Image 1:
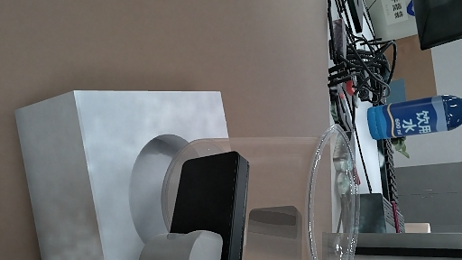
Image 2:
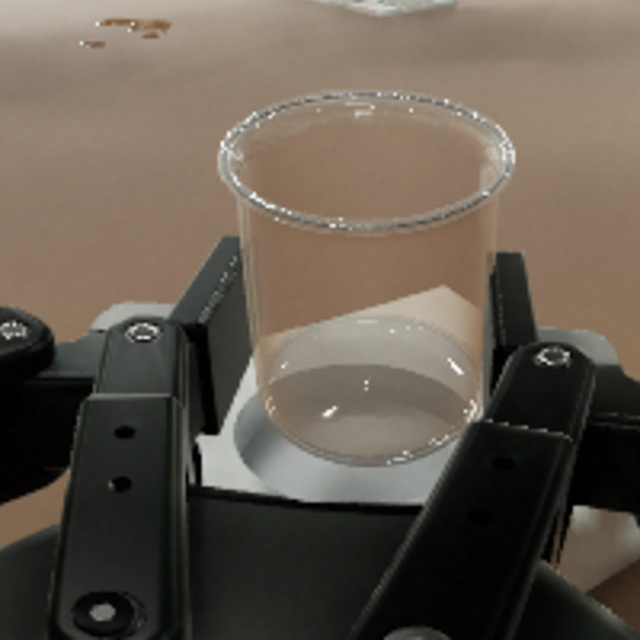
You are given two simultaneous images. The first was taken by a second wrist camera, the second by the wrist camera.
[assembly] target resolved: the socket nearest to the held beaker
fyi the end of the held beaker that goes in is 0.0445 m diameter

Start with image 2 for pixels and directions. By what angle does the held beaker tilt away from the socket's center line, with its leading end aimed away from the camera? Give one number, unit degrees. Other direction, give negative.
8
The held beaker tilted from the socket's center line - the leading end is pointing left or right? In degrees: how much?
right, 1 degree
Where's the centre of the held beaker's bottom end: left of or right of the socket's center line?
right
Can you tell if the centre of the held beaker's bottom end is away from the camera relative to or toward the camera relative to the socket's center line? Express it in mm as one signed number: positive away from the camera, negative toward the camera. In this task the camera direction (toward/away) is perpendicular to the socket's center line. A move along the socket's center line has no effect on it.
0.5
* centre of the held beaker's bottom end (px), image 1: [195, 193]
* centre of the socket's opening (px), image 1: [174, 193]
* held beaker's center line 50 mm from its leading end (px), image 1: [313, 204]
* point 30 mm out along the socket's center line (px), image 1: [237, 188]
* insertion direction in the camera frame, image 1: [-0.85, 0.15, 0.50]
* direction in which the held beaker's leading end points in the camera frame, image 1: [-0.83, 0.03, 0.56]
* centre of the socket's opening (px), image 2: [356, 428]
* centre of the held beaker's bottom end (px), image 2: [371, 396]
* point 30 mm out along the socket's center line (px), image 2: [353, 309]
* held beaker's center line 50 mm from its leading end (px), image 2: [366, 190]
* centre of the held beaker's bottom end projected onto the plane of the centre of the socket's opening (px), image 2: [372, 427]
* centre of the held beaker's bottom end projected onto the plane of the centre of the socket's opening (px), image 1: [179, 194]
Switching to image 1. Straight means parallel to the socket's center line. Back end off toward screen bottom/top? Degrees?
Toward screen bottom, 7°
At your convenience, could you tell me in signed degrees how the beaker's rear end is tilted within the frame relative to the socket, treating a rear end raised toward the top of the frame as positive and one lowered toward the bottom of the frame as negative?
-7°
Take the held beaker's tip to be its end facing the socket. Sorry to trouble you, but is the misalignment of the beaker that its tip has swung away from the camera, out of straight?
Yes
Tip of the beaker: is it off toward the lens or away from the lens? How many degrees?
Away from the lens, 3°
